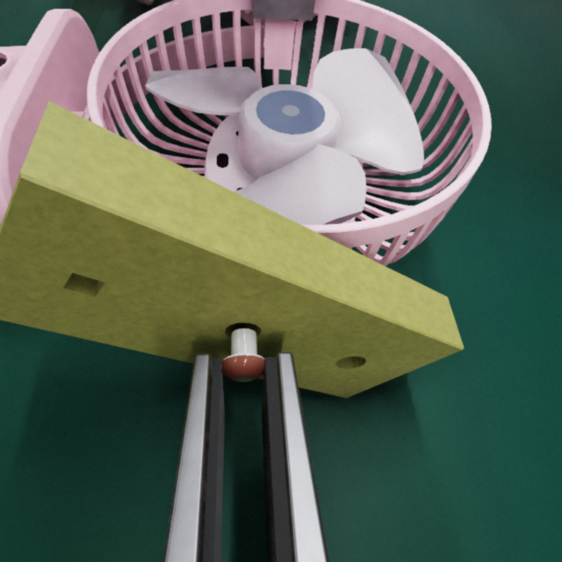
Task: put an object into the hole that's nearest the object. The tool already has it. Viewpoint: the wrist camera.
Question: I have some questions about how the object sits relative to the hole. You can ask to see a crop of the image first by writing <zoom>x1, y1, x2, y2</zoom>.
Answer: <zoom>170, 290, 270, 390</zoom>
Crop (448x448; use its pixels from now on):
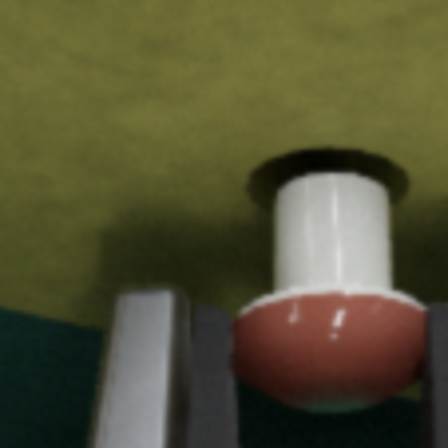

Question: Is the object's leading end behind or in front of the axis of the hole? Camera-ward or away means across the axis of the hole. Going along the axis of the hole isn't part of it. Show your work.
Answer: Leading end at [332, 198], hole at [327, 186]
Gap along the axis ≈ 1.8 mm
Pushed straight in, it lands at [332, 172]
Its miss has a component of 13.7 px toward the viewer
Scale that way ≈ 7.55 px/mm
Offset = 13.7 / 7.55 = 1.8 mm
=> in front
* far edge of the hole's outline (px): [328, 222]
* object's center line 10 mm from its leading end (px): [333, 353]
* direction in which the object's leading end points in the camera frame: [-0.06, -0.83, 0.56]
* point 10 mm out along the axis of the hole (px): [329, 337]
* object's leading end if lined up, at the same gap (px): [328, 212]
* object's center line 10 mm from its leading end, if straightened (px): [333, 354]
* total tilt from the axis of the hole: 0°
